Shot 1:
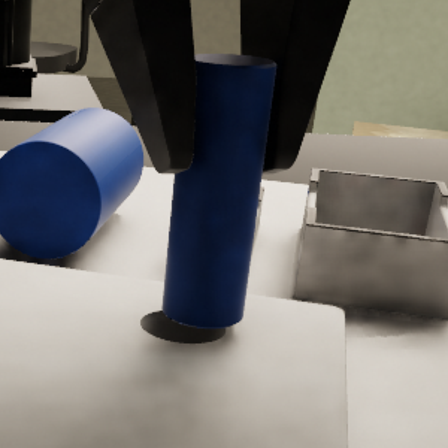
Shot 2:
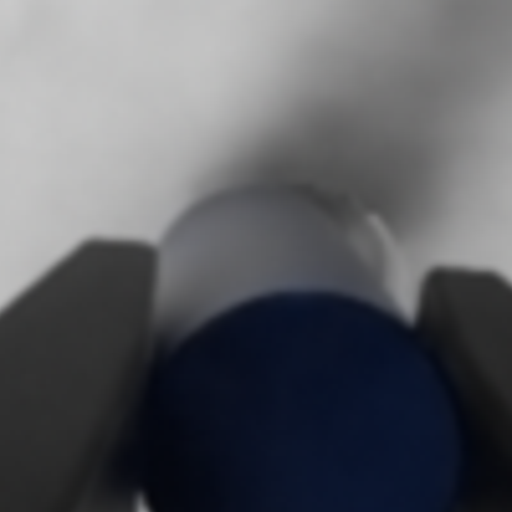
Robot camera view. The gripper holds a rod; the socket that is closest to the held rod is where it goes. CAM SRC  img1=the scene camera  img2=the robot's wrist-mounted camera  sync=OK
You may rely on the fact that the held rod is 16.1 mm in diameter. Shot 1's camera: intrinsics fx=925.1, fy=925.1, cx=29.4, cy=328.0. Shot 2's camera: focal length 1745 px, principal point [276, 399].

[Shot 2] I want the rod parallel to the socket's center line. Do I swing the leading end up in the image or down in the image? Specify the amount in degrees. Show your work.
Leading end at [252, 291]
30 mm back along its center line: [278, 374]
If it were straight, that would be at [271, 375]
The difference has a component of 1.2 px up in the image
At about 16.68 px/mm, that's 1.2 / 16.68 = 0.1 mm
Its tail end leans asin(0.1 / 30) = 0° that way
Answer: 0°
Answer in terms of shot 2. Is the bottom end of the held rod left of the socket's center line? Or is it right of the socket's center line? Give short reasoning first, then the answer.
Leading end at [252, 291], socket at [297, 296]
Gap along the axis ≈ 2.7 mm
Pushed straight in, it lands at [251, 286]
Its miss has a component of 45.7 px left
Scale that way ≈ 12.98 px/mm
Offset = 45.7 / 12.98 = 3.5 mm
Answer: left
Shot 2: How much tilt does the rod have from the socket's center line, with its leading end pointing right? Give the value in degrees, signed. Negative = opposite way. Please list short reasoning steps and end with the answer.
Leading end at [252, 291]
30 mm back along its center line: [278, 374]
If it were straight, that would be at [271, 375]
The difference has a component of 7.5 px right
At about 17.04 px/mm, that's 7.5 / 17.04 = 0.4 mm
Its tail end leans asin(0.4 / 30) = 1° that way, so its leading end points left
Answer: -1
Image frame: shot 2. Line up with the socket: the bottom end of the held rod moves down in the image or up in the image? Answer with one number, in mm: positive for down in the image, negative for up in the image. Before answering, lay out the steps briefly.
Leading end at [252, 291], socket at [297, 296]
Gap along the axis ≈ 2.7 mm
Pushed straight in, it lands at [251, 286]
Its miss has a component of 10.9 px up in the image
Scale that way ≈ 12.84 px/mm
Offset = 10.9 / 12.84 = 0.8 mm
Answer: 0.8
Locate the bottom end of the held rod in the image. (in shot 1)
[202, 313]
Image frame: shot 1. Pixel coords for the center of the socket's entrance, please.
[182, 325]
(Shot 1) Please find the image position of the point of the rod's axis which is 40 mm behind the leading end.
[224, 111]
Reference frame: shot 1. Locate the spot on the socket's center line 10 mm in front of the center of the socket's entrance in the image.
[188, 278]
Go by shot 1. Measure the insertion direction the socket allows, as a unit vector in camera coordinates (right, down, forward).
[-0.04, 0.92, 0.40]
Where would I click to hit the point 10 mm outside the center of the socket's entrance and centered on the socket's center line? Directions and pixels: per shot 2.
[305, 319]
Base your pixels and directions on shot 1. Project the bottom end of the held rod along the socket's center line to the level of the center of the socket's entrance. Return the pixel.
[200, 326]
